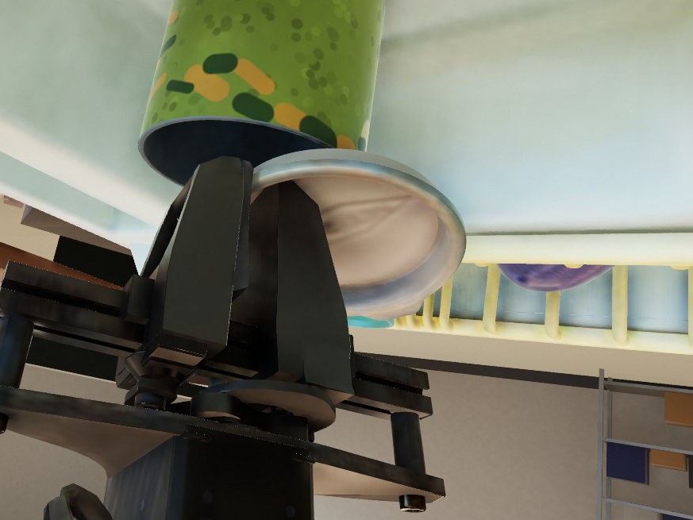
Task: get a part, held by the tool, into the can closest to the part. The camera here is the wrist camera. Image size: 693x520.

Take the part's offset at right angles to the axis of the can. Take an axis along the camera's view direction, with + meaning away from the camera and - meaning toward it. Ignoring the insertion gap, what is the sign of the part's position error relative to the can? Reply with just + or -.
-
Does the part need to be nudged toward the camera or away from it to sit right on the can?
Away from it
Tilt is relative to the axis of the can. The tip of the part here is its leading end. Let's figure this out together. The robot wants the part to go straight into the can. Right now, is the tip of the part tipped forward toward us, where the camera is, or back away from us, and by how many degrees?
Back away from us, 20 degrees.
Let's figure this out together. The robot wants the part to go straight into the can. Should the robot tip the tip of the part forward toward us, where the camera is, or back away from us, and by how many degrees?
Forward toward us, 20 degrees.
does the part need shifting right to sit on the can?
no
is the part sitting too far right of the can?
yes
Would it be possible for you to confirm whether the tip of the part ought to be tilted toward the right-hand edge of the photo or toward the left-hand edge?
It ought to be tilted toward the right-hand edge.
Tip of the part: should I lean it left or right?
Right.
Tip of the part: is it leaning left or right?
Left.
